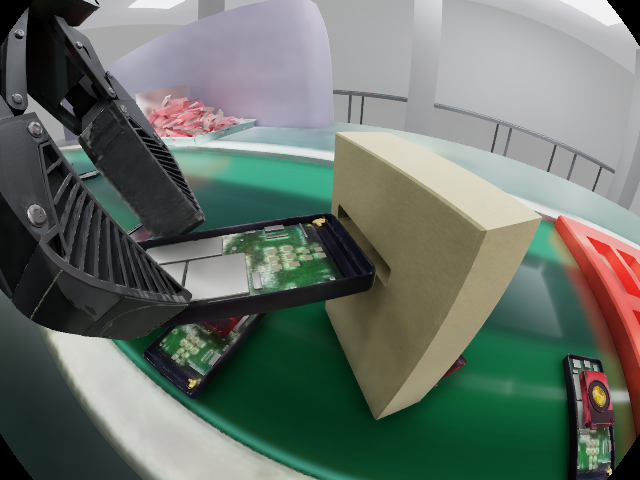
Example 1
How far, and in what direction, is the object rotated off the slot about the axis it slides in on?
3 degrees counterclockwise
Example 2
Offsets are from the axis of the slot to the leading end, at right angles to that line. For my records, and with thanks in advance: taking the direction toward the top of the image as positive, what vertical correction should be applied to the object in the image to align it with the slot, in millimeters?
+1.7 mm
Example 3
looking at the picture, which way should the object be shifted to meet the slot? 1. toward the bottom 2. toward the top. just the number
2
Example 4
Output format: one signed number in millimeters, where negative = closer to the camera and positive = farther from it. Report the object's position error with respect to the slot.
1.6
